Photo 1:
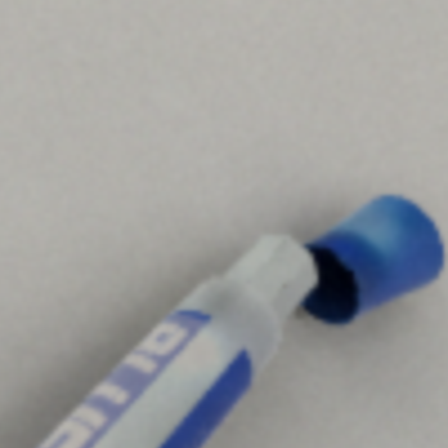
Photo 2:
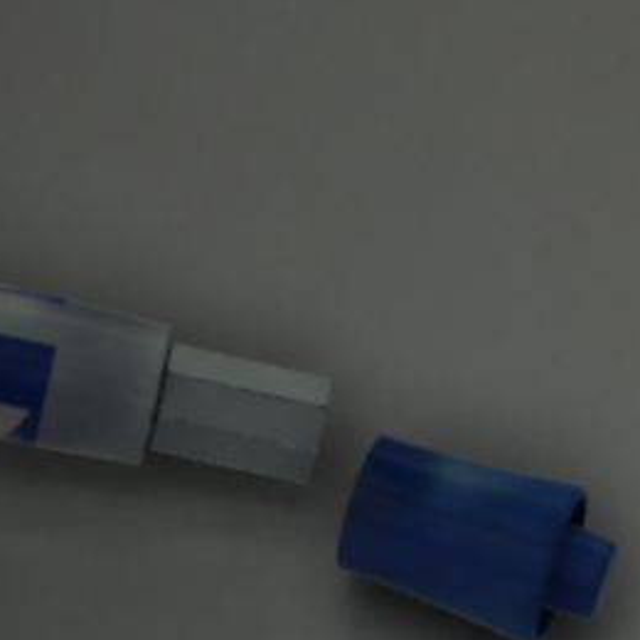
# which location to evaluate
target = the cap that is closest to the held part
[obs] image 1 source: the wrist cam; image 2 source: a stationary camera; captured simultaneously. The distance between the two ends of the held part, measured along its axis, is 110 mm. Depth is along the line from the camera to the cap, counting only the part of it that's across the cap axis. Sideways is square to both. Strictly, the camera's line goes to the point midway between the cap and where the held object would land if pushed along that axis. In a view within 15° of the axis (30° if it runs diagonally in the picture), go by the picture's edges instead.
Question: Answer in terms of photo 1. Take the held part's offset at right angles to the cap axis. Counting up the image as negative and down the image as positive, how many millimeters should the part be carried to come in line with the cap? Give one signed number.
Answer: +6.2 mm
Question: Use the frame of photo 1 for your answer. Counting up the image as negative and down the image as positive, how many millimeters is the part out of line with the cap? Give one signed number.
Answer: -6.2 mm
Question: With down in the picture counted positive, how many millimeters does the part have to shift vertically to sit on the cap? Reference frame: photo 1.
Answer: 6.2 mm
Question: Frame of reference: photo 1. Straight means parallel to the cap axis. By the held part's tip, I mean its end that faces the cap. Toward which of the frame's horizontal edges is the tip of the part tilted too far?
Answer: Toward the top edge
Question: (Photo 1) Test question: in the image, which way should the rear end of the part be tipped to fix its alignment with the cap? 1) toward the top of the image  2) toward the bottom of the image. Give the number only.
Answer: 1
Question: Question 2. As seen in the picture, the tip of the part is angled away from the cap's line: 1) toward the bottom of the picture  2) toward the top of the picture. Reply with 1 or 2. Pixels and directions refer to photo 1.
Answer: 2
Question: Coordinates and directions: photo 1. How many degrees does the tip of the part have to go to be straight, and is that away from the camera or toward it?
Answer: 9°, toward the camera
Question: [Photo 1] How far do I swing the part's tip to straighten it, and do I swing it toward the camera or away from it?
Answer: 9°, toward the camera
